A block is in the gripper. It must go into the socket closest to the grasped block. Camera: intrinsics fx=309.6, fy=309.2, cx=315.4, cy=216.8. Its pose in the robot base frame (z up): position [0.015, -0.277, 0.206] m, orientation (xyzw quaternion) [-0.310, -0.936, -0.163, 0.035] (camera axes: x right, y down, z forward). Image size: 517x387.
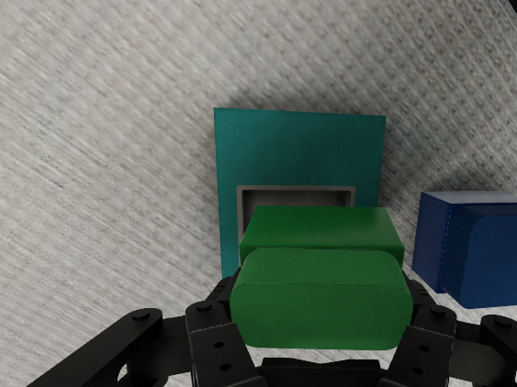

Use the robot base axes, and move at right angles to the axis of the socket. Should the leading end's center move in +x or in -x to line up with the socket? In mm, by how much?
7.7 mm +x
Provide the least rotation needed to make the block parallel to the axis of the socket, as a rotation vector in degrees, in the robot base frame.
[1, -14, 0]
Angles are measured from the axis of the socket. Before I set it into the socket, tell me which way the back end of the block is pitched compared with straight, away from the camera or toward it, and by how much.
Away from the camera by 5°
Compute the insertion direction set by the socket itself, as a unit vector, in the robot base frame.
[0.00, 0.00, -1.00]
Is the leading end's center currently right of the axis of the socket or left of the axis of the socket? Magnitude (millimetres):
8.9 mm right
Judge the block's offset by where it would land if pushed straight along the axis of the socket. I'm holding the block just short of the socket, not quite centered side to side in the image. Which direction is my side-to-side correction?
Leftward.
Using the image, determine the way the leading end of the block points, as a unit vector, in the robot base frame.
[-0.23, -0.01, -0.97]
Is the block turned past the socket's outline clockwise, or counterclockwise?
counterclockwise
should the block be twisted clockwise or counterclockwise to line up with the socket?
clockwise
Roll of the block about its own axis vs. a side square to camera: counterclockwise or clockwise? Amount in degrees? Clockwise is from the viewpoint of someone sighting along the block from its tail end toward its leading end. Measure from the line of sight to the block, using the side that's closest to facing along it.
0°
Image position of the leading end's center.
[321, 261]
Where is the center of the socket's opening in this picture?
[296, 241]
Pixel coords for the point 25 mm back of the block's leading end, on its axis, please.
[320, 292]
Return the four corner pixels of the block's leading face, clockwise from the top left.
[256, 205], [388, 207], [376, 310], [264, 307]
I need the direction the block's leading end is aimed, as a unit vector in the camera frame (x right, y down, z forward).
[0.02, -0.42, 0.91]
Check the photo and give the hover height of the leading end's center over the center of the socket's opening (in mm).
31.5
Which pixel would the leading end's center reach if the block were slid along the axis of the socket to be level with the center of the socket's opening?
[311, 240]
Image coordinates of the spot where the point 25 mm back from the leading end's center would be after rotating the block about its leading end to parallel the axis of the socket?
[331, 285]
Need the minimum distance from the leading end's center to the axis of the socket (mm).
9.4
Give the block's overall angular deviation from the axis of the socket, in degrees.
14
